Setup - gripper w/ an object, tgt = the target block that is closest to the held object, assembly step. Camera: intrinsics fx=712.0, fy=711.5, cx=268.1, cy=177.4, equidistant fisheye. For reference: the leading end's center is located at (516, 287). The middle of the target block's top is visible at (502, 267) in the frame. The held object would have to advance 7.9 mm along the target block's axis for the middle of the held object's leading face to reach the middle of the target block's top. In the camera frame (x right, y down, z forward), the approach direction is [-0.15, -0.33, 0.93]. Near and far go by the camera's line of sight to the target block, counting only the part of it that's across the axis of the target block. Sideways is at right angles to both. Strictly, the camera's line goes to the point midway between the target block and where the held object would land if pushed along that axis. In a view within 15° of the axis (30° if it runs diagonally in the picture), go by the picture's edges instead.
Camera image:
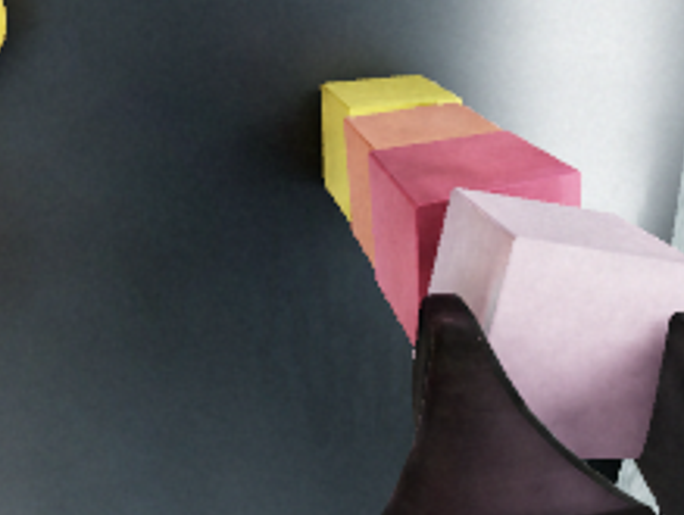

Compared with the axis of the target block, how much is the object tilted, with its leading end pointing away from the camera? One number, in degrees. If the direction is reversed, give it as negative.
11.3
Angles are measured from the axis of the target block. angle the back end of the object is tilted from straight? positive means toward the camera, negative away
+11.3°
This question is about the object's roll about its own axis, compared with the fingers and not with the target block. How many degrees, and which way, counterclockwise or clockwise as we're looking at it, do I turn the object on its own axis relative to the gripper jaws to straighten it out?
10.4 degrees counterclockwise
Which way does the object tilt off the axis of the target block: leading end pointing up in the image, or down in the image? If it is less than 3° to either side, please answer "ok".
ok
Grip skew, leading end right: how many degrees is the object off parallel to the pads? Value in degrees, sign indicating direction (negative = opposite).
-0.1
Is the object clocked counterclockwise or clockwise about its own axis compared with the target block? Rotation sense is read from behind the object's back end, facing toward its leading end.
clockwise
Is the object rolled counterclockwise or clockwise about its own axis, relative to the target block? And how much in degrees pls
16.4° clockwise
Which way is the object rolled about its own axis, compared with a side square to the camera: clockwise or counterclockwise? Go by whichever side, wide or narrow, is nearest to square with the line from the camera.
counterclockwise
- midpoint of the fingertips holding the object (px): (530, 328)
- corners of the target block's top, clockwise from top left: (414, 200), (585, 170), (573, 322), (417, 360)
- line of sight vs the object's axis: 28.5°
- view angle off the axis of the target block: 37.9°
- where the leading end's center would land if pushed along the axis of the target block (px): (499, 269)
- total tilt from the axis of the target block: 11.3°
